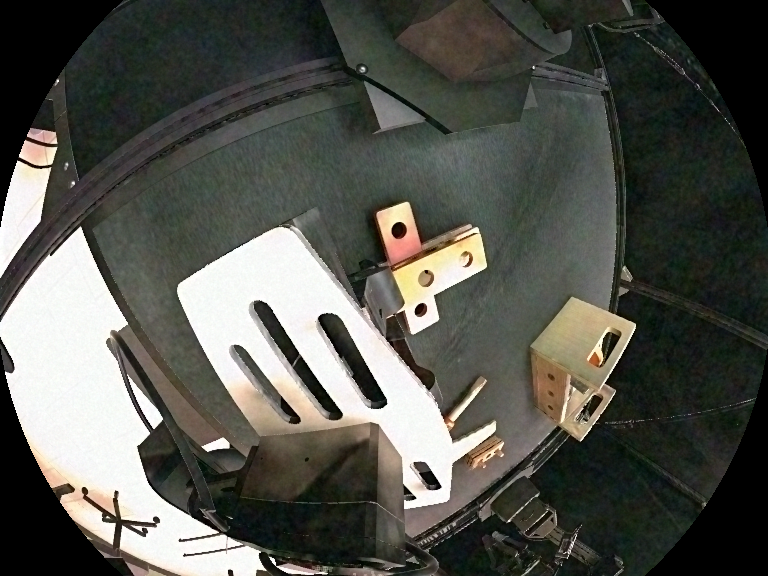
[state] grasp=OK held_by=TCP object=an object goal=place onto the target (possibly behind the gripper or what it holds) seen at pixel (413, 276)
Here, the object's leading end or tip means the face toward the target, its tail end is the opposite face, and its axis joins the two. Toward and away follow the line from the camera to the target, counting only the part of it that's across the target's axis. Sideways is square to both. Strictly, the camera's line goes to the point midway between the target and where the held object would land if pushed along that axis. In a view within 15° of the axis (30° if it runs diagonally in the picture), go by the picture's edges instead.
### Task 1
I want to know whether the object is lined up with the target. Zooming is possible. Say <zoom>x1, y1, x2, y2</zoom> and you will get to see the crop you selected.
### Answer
<zoom>260, 110, 580, 430</zoom>
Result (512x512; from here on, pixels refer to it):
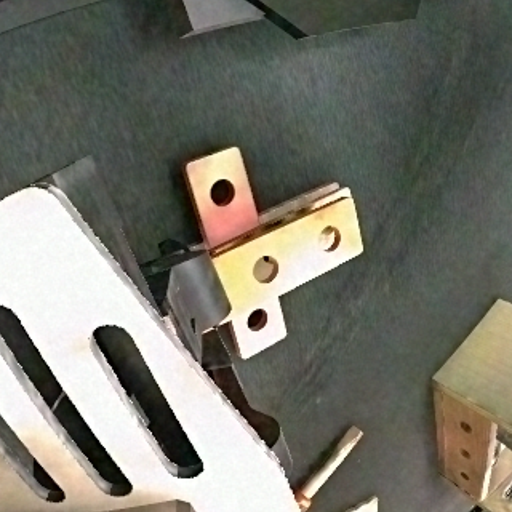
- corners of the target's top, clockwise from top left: (92, 309), (349, 185), (358, 233), (118, 362)
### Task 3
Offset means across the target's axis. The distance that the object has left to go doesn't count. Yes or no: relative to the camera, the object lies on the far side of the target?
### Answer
No
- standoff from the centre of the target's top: 1.48 cm
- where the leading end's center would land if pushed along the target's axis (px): (243, 258)
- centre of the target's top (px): (245, 265)
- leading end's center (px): (260, 266)
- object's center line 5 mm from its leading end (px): (265, 269)
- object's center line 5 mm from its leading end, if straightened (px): (266, 269)
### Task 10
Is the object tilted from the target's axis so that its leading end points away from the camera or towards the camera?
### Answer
away
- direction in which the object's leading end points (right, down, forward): [-0.32, -0.27, 0.91]
